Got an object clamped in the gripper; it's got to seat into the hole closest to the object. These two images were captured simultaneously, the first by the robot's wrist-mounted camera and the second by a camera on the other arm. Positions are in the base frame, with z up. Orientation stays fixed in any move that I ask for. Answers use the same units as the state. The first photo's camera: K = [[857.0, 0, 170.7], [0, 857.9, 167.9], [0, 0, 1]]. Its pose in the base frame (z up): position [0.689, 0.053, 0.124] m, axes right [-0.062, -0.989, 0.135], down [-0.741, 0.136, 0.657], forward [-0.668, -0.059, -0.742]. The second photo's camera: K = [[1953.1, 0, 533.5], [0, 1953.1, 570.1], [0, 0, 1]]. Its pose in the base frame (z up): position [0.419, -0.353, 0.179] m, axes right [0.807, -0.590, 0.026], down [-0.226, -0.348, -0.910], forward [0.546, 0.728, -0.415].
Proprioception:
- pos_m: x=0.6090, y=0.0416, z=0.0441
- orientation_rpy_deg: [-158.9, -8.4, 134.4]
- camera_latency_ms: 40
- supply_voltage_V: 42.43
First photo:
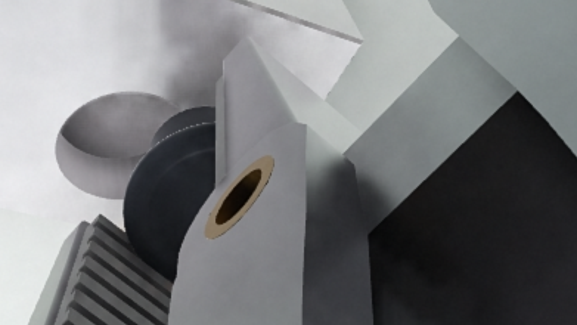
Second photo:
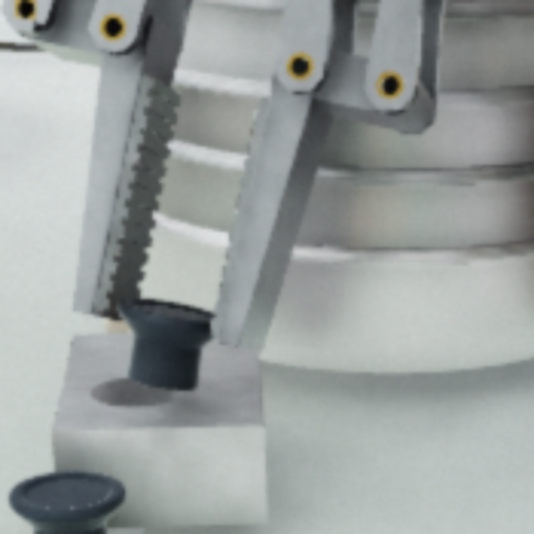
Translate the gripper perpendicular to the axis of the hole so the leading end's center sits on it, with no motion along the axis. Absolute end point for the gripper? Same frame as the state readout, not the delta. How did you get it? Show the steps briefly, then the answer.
Now at x=0.6090, y=0.0416, z=0.0441
Move by x=-0.0012, y=0.0111, z=0.0000
x: 0.6090 - 0.0012 = 0.6078
y: 0.0416 + 0.0111 = 0.0527
z: 0.0441 + 0.0000 = 0.0441
Answer: x=0.6078, y=0.0527, z=0.0441
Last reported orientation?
[-158.9, -8.4, 134.4]
